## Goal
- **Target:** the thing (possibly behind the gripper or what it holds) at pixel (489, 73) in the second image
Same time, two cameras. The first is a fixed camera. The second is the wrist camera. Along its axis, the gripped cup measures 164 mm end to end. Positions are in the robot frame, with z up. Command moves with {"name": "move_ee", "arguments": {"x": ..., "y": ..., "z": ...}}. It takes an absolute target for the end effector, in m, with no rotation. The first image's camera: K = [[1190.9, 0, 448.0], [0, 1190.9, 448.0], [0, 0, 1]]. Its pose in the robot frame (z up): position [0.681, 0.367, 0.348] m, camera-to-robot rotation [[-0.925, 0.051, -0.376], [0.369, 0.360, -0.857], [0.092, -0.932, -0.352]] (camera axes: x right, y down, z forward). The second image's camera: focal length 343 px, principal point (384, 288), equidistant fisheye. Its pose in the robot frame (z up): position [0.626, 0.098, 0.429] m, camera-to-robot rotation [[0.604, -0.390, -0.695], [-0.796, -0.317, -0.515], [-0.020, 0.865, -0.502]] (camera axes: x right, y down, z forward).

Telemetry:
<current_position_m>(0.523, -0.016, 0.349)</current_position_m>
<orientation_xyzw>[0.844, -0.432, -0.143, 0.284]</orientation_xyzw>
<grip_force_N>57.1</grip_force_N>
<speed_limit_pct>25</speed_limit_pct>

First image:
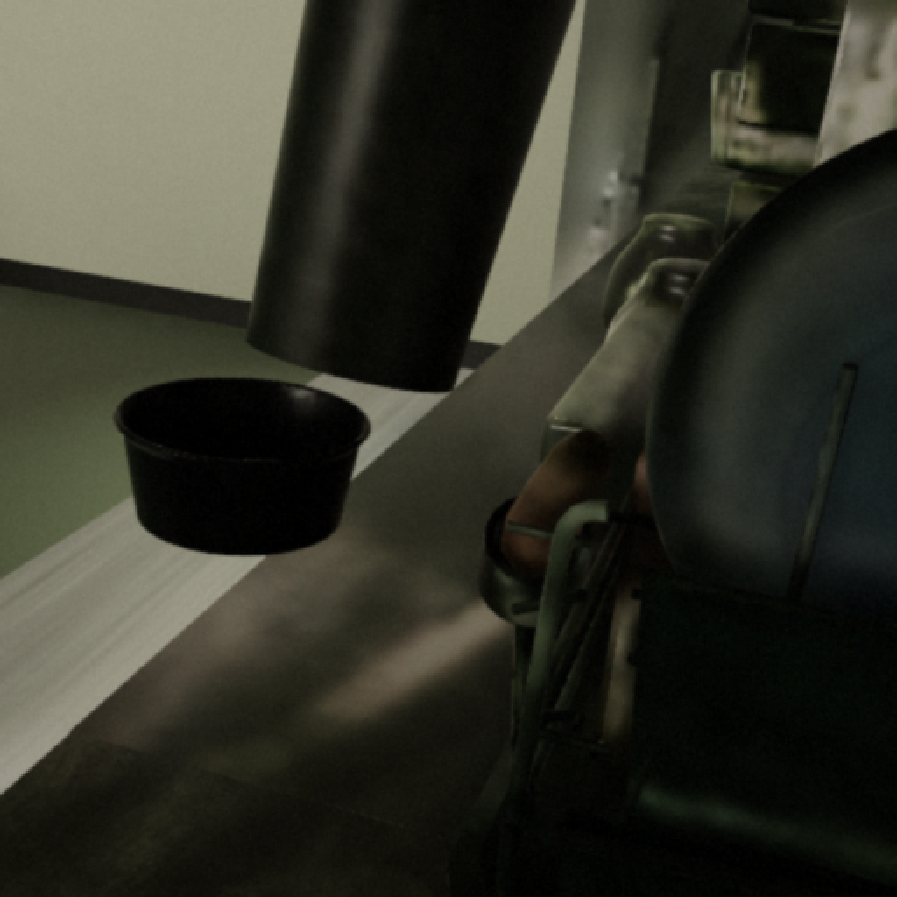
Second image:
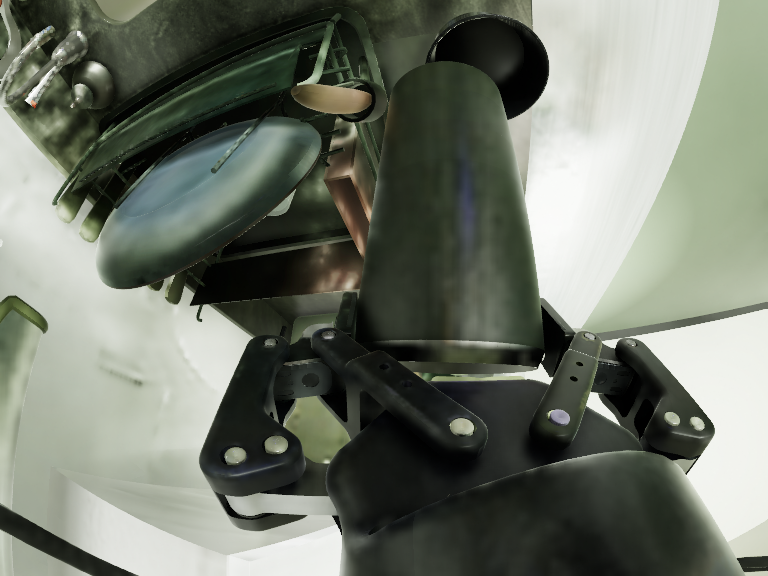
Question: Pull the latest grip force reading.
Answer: 57.1 N

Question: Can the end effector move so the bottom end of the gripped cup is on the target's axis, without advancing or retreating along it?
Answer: {"name": "move_ee", "arguments": {"x": 0.555, "y": -0.030, "z": 0.349}}
